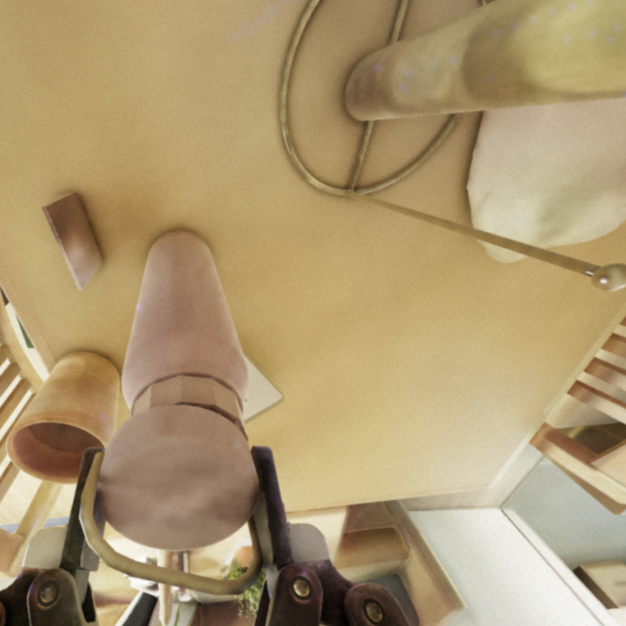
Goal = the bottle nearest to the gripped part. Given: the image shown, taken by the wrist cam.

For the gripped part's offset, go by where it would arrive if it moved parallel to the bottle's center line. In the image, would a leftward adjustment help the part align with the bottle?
No
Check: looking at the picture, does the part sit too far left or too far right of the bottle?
Too far left
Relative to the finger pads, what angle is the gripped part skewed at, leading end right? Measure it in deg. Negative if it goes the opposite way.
-0.1
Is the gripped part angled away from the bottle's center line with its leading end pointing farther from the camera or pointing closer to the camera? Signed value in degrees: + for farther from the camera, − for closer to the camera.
8.6
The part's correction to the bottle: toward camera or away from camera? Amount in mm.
Away from camera, 3 mm.
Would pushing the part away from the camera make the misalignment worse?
No
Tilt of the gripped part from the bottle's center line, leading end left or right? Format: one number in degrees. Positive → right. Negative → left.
0.8
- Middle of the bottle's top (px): (188, 445)
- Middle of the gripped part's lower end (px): (178, 463)
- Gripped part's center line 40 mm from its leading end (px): (177, 564)
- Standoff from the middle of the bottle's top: 11 mm
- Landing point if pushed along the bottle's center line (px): (177, 441)
